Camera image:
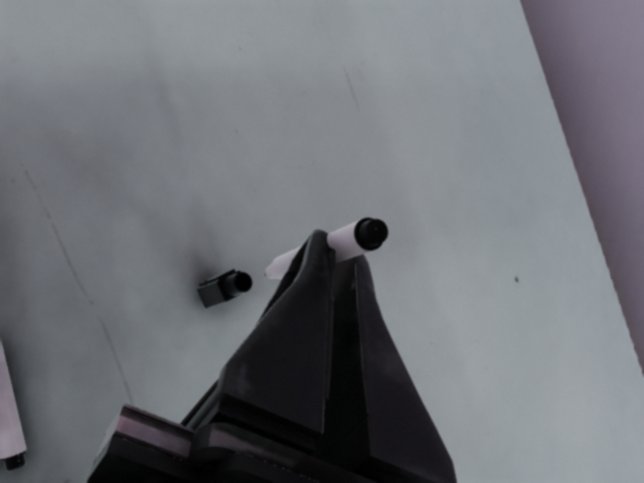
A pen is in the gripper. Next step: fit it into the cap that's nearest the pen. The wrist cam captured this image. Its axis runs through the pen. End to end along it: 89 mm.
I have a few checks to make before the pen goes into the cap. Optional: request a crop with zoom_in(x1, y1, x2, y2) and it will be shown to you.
zoom_in(190, 240, 310, 360)
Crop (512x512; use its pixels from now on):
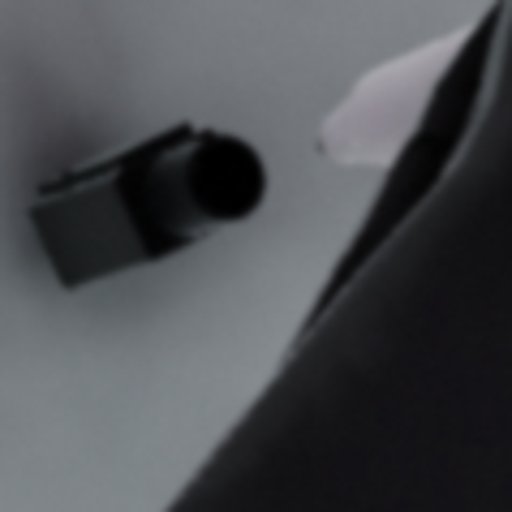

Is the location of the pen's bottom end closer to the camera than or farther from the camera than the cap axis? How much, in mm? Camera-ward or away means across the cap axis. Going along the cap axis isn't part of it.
Closer, 3.6 mm

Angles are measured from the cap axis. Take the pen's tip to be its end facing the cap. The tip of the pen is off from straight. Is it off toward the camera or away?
away

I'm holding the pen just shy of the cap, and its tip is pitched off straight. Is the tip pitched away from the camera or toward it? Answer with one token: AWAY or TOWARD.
AWAY

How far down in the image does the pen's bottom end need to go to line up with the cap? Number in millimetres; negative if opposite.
-0.3
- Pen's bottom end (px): (325, 144)
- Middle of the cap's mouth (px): (227, 177)
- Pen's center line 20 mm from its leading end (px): (402, 114)
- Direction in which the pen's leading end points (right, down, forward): [-0.42, 0.18, 0.89]
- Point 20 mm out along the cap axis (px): (321, 142)
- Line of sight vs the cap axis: 29°
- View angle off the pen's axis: 21°

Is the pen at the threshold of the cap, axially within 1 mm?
No
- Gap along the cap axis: 26.5 mm
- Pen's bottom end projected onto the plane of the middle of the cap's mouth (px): (199, 190)
